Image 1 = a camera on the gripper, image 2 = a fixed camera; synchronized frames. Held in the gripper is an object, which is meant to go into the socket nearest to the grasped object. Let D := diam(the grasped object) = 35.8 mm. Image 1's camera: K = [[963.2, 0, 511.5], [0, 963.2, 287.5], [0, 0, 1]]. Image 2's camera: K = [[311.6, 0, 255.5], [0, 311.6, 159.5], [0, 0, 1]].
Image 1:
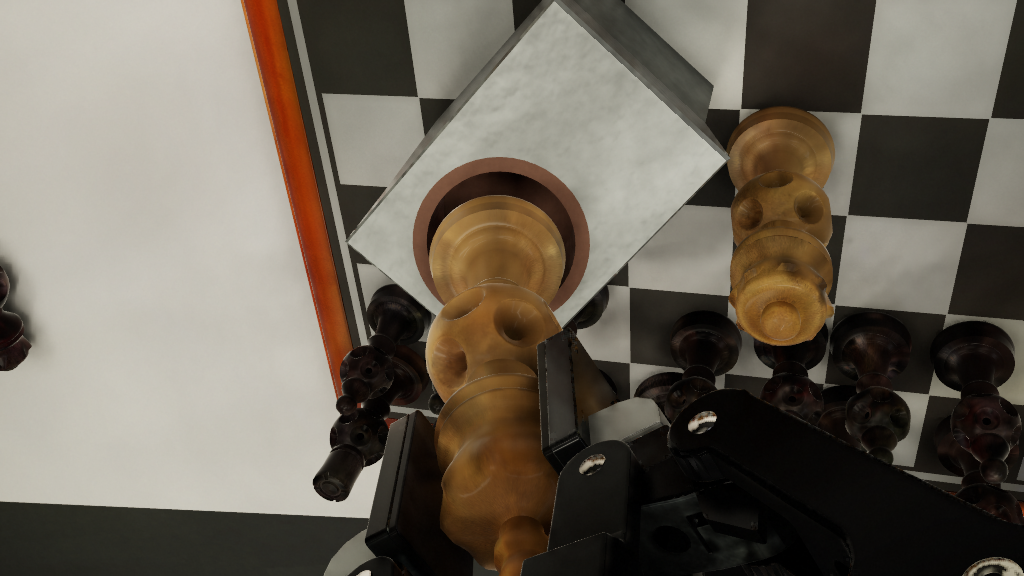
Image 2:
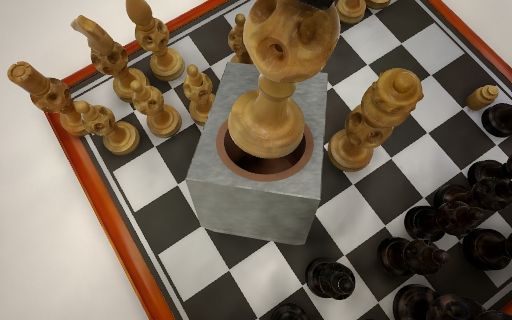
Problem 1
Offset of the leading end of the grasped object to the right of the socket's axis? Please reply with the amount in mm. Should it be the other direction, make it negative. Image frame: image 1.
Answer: -0.1
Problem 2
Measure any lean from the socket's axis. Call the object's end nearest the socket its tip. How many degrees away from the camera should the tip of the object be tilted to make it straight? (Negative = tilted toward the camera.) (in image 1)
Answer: 6°
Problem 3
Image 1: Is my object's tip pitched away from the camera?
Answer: No.
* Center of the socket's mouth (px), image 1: (500, 244)
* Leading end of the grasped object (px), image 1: (497, 255)
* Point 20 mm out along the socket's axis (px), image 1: (494, 267)
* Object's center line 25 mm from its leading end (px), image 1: (497, 299)
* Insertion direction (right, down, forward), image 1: [0.06, -0.33, 0.94]
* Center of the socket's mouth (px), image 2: (264, 140)
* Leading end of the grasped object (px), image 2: (265, 128)
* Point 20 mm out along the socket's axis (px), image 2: (266, 111)
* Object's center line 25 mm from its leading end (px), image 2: (275, 90)
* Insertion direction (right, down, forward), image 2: [-0.01, 0.58, 0.81]
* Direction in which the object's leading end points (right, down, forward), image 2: [-0.14, 0.52, 0.84]
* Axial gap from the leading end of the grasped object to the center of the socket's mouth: 9.5 mm
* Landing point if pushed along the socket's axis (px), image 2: (264, 140)
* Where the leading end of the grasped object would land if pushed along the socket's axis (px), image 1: (500, 245)
